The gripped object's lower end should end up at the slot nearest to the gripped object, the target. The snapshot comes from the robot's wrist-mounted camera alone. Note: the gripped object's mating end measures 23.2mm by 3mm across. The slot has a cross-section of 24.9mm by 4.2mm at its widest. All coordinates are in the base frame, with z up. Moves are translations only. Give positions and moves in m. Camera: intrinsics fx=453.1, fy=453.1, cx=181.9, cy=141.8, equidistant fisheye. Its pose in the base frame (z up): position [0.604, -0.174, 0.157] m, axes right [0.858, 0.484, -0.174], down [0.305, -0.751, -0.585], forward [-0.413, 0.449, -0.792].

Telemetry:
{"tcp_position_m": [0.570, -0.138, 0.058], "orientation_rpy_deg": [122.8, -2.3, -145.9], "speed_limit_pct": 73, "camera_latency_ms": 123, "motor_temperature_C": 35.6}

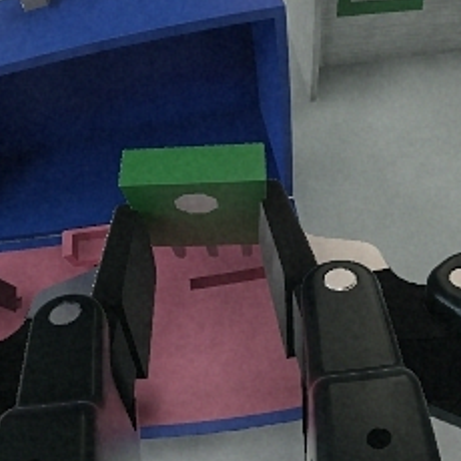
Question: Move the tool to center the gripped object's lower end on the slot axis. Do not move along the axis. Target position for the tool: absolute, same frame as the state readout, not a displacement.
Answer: [0.576, -0.141, 0.058]

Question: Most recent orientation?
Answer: [122.8, -2.3, -145.9]

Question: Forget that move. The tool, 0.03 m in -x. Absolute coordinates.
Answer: [0.540, -0.138, 0.058]
